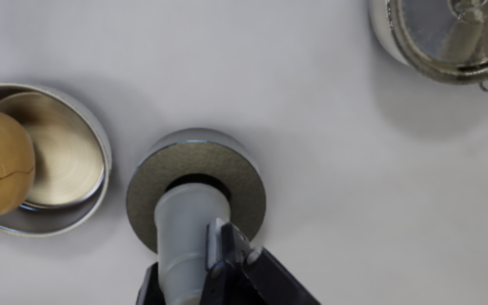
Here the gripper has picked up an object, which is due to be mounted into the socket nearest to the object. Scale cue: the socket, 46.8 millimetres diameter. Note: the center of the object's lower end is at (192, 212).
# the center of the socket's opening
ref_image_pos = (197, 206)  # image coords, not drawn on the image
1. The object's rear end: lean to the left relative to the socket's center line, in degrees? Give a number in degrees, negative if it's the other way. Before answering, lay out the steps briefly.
Leading end at (192, 212)
50 mm back along its center line: (197, 276)
If it were straight, that would be at (187, 261)
The difference has a component of 12.1 px to the right
At about 2.03 px/mm, that's 12.1 / 2.03 = 6.0 mm
Its rear end leans asin(6.0 / 50) = 7° that way, so its leading end points to the left
=> -7
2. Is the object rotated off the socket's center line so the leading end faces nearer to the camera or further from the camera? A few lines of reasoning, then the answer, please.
Leading end at (192, 212)
50 mm back along its center line: (197, 276)
If it were straight, that would be at (187, 261)
The difference has a component of 15.4 px further from the camera
At about 1.7 px/mm, that's 15.4 / 1.7 = 9.1 mm
Its rear end leans asin(9.1 / 50) = 10° that way, so its leading end points nearer to the camera
=> nearer
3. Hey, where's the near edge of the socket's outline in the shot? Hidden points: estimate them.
(200, 173)
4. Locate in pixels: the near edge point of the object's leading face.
(196, 181)
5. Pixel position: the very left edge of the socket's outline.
(160, 203)
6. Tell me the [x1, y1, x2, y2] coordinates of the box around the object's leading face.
[154, 181, 229, 239]
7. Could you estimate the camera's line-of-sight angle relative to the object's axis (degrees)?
40 degrees
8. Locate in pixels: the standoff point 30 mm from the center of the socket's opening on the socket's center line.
(195, 232)
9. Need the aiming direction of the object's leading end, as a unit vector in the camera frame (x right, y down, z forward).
[-0.17, -0.50, 0.85]
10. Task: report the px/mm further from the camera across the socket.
1.4
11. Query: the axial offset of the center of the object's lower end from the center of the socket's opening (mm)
6.9 mm
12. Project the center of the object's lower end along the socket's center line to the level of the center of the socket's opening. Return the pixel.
(193, 207)
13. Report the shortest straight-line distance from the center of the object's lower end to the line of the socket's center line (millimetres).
2.6 mm
